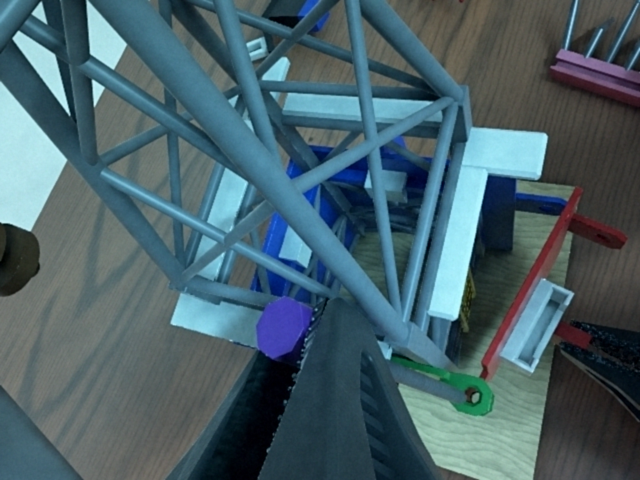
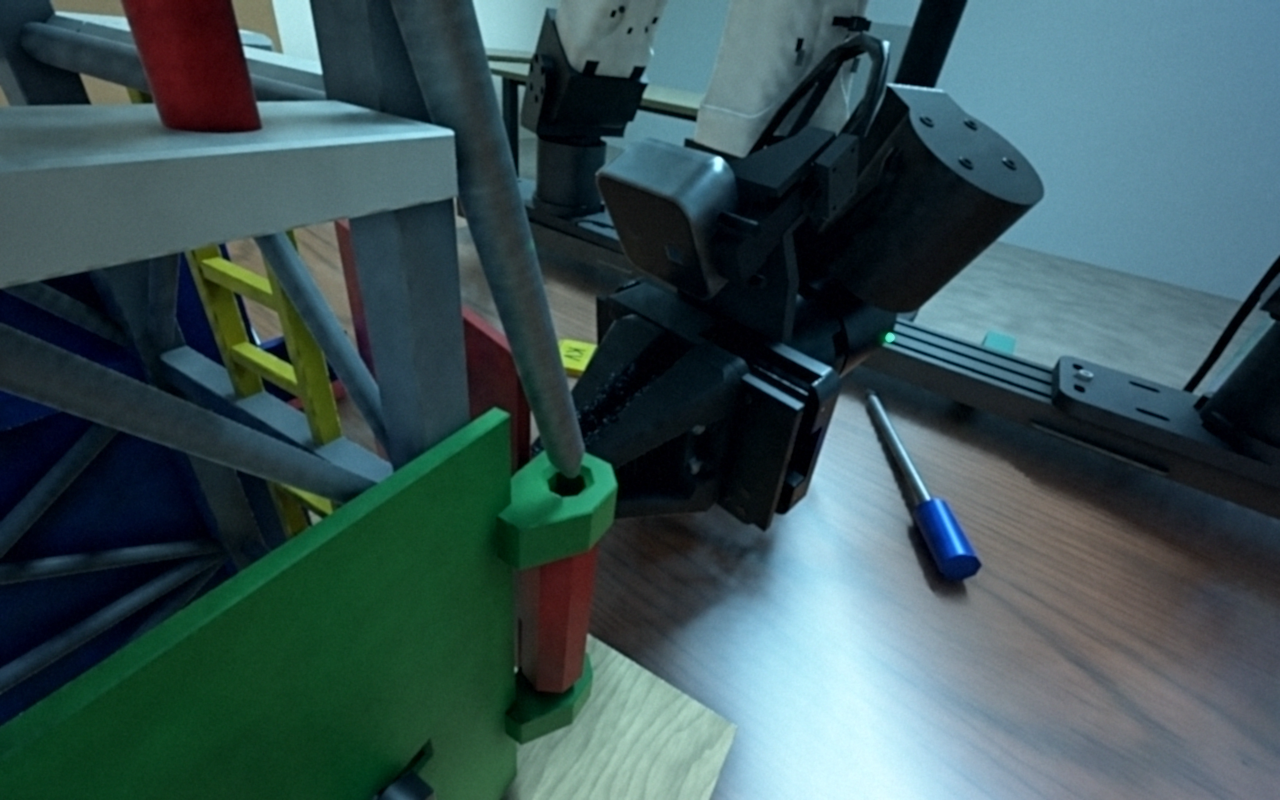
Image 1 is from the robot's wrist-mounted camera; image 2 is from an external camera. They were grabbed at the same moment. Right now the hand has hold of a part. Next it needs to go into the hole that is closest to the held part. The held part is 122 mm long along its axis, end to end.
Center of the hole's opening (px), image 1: (470, 395)
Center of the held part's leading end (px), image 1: (464, 398)
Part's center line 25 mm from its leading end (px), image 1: (439, 389)
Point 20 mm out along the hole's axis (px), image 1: (467, 393)
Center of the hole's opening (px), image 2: (567, 478)
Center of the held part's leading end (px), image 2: (572, 473)
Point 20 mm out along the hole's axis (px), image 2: (572, 382)
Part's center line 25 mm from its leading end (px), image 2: (541, 368)
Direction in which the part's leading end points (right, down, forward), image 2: [0.07, 0.66, 0.75]
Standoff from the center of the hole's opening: 4 mm
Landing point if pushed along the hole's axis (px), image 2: (570, 490)
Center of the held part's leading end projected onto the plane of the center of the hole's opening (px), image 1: (464, 399)

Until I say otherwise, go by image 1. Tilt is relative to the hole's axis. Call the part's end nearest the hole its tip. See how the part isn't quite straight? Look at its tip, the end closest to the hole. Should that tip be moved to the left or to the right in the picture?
Left

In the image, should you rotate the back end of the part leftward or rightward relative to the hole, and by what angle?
Rightward, 17°

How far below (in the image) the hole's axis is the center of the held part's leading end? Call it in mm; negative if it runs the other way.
2

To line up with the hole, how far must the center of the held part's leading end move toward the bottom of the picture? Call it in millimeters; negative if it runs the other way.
-2

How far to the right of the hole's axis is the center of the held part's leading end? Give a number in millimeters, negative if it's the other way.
-3

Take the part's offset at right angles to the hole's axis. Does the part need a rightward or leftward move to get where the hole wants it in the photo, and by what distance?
Rightward, 3 mm

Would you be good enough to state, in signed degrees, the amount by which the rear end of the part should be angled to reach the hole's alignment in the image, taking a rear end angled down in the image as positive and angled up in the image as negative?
+7°

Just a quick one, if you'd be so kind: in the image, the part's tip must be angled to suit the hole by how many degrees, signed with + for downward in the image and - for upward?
-7°

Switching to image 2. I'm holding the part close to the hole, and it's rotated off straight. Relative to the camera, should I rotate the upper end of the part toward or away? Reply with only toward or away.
away

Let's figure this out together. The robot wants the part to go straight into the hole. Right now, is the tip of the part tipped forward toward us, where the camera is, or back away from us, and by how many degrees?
Back away from us, 15 degrees.

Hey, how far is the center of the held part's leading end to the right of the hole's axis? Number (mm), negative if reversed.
1

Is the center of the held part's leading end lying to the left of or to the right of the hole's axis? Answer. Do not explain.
Right
